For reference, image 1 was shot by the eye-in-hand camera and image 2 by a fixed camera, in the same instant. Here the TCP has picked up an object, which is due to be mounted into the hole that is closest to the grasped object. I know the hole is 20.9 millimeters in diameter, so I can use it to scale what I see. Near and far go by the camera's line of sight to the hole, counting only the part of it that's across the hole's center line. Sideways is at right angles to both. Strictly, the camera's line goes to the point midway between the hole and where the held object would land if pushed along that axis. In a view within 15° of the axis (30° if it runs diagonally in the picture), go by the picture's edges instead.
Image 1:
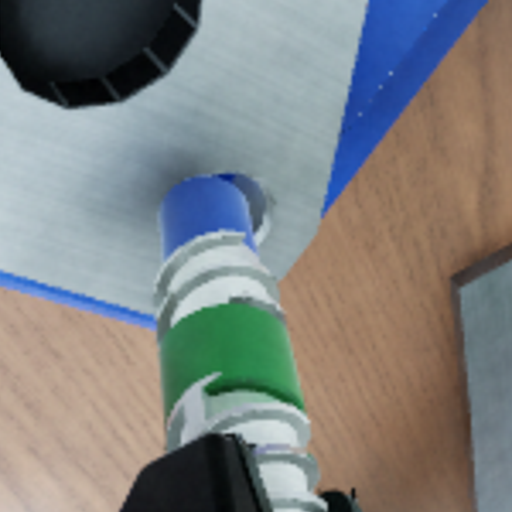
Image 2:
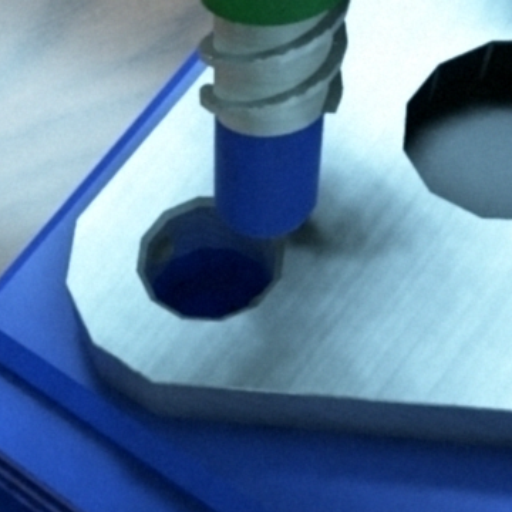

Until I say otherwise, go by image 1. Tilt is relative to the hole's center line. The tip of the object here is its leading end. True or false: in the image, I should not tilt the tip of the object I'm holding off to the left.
False
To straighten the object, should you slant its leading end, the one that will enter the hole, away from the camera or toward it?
toward
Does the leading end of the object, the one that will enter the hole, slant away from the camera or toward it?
away
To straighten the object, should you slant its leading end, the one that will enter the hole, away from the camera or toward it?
toward
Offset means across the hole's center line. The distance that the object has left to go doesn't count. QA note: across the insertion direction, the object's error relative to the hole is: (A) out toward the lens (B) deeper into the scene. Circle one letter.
A
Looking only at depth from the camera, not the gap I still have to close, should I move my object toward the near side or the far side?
Toward the far side.
